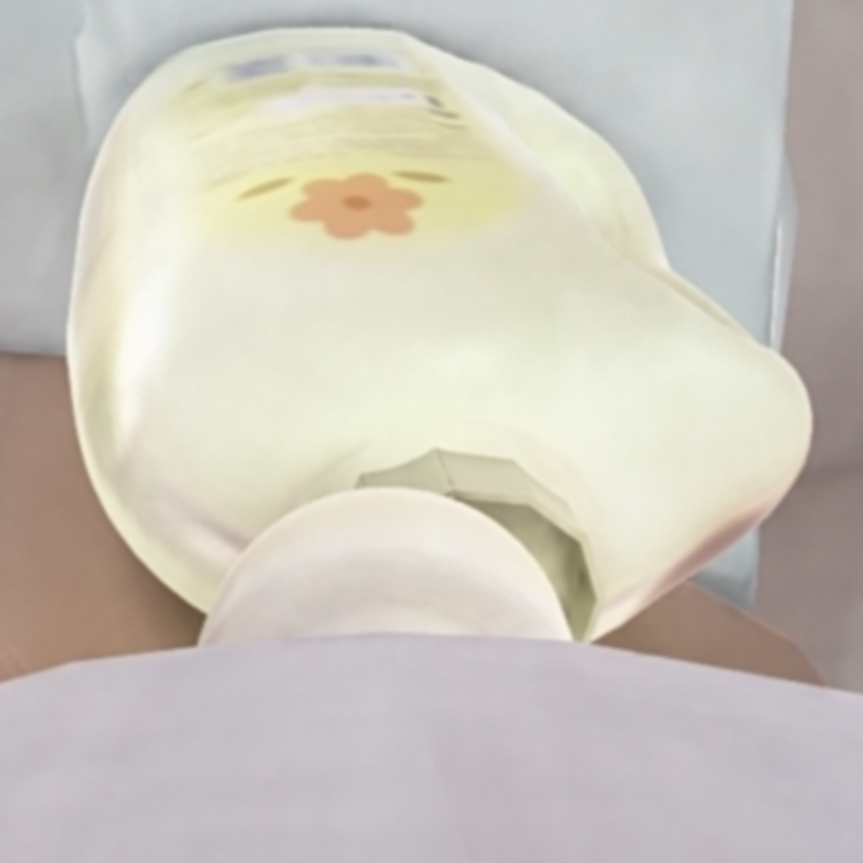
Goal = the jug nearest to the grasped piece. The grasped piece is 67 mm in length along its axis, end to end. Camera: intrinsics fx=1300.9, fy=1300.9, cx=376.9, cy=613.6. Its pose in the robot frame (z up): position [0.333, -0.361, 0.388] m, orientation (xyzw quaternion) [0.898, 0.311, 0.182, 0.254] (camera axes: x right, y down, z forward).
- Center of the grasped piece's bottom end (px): (385, 664)
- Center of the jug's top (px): (458, 620)
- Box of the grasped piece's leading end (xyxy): [204, 485, 567, 830]
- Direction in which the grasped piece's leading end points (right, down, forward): [0.01, -0.27, 0.96]
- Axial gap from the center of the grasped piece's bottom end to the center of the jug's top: 14.5 mm
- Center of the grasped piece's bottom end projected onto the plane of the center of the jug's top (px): (370, 612)
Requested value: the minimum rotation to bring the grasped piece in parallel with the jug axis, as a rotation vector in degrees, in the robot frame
[8, 20, 0]
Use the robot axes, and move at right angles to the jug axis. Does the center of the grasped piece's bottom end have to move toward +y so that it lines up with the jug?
Yes
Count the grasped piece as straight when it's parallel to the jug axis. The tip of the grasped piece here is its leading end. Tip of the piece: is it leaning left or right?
Right.
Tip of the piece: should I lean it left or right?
Left.
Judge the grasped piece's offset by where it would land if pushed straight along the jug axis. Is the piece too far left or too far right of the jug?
left
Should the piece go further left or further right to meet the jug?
right
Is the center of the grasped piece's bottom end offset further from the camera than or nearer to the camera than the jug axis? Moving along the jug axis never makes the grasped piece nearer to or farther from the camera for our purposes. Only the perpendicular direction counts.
Nearer
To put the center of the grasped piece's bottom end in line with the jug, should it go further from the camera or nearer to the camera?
Further
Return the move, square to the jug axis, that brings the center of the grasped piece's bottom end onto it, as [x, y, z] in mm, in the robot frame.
[13.8, 7.5, 0.0]
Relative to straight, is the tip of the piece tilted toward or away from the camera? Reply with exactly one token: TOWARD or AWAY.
AWAY
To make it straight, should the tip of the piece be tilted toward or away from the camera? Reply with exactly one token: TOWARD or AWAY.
TOWARD
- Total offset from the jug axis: 15.7 mm
